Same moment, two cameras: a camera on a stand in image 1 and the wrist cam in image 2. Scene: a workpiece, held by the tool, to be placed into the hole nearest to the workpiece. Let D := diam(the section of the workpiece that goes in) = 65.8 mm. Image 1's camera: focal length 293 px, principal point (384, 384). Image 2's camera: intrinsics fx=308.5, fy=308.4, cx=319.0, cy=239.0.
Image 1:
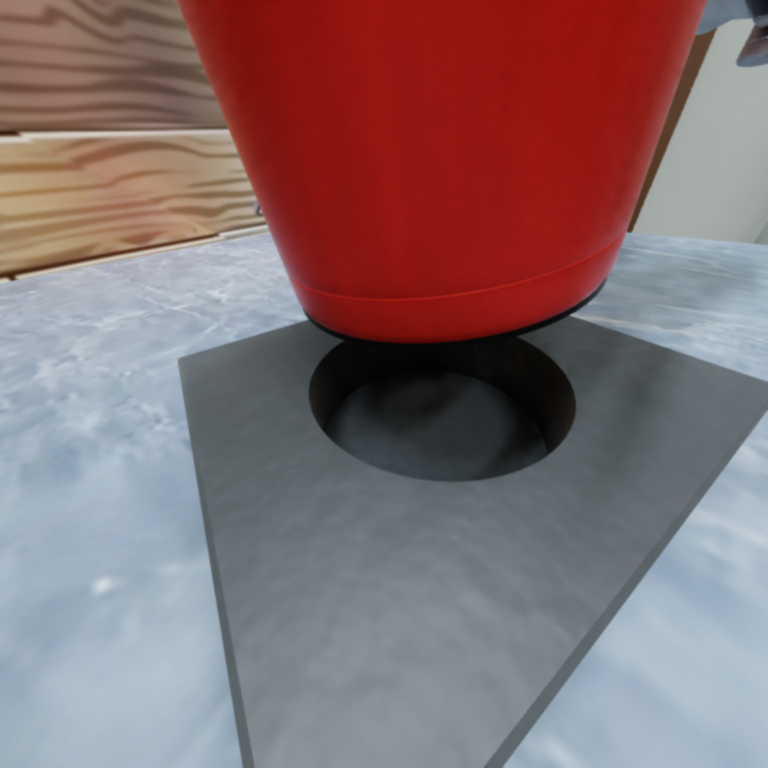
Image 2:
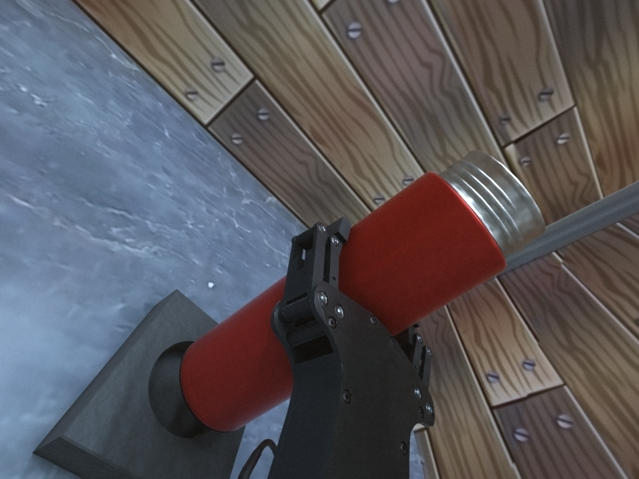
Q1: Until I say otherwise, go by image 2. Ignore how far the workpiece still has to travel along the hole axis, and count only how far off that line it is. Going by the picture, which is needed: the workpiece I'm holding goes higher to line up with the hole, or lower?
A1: higher
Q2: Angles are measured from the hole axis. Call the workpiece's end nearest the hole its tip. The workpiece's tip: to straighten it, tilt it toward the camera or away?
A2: Away, by 7°.
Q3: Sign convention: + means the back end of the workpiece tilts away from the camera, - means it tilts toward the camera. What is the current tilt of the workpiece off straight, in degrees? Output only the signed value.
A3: +7
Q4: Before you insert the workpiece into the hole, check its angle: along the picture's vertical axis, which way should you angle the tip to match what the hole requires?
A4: Up
